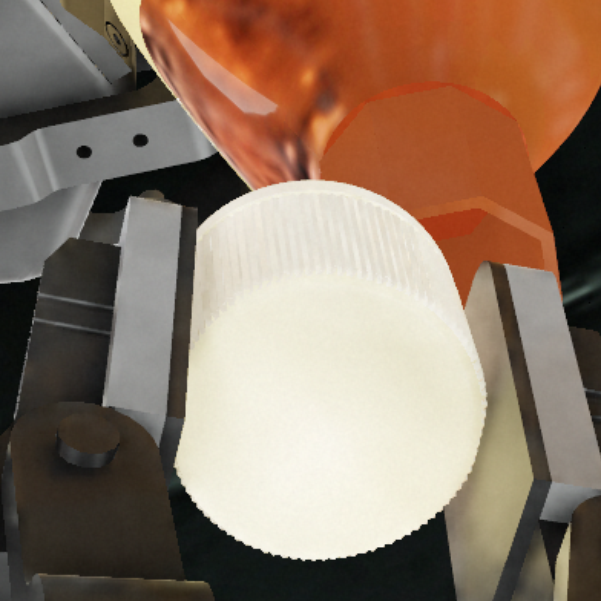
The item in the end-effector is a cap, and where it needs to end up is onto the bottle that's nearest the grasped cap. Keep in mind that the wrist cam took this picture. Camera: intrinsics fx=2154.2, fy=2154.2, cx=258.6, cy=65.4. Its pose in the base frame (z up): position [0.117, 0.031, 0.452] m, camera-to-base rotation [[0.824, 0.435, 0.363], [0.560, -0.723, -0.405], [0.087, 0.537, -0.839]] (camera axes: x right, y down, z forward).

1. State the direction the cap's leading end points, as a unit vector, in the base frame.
[0.19, -0.21, -0.96]
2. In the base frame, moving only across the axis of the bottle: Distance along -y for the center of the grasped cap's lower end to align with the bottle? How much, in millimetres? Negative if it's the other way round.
-7.9
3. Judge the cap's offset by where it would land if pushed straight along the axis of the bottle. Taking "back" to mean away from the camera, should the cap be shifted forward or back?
back
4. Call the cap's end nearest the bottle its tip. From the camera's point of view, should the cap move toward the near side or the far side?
Toward the far side.
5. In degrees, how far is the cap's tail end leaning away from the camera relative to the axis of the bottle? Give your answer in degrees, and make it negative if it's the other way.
-16.8
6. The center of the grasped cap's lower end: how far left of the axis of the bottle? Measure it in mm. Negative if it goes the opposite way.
+15.1
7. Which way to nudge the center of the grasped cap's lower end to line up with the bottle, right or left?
right
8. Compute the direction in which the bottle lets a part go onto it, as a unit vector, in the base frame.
[0.00, 0.00, -1.00]
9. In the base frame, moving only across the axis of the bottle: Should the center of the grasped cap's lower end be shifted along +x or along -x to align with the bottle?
+x
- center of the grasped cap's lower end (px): (311, 318)
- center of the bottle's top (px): (452, 290)
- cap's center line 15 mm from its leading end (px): (321, 378)
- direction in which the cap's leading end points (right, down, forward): [-0.04, -0.27, 0.96]
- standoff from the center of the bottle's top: 4.7 mm
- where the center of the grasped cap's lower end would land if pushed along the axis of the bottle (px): (306, 289)
